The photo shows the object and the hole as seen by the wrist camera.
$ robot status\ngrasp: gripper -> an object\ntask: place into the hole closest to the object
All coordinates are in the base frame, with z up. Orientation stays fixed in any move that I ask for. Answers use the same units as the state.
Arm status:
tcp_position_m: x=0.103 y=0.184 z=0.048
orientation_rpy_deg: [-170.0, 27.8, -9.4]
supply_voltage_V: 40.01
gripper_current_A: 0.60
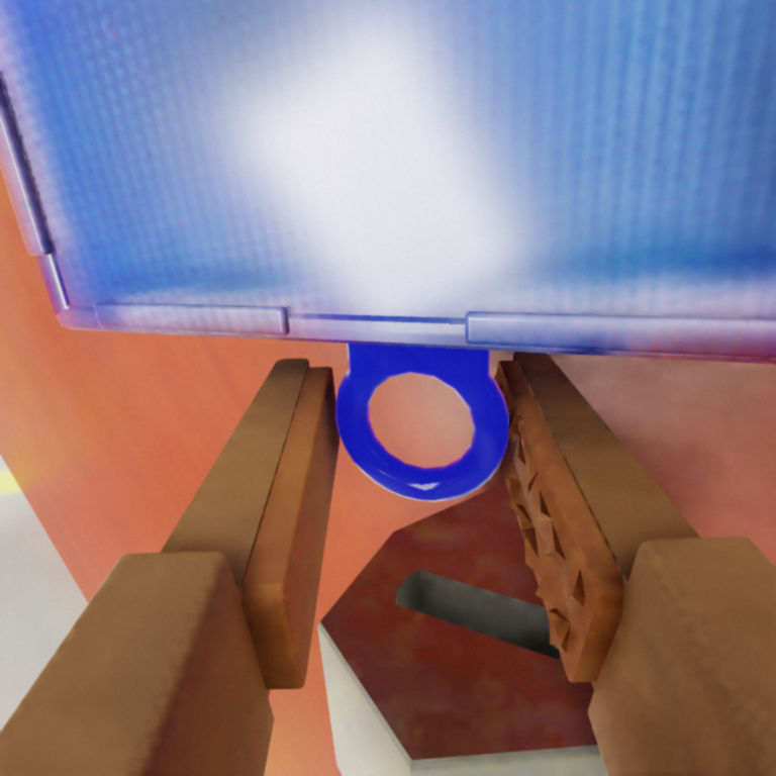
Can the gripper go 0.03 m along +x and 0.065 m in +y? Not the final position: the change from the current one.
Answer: x=0.030 y=0.065 z=0.000
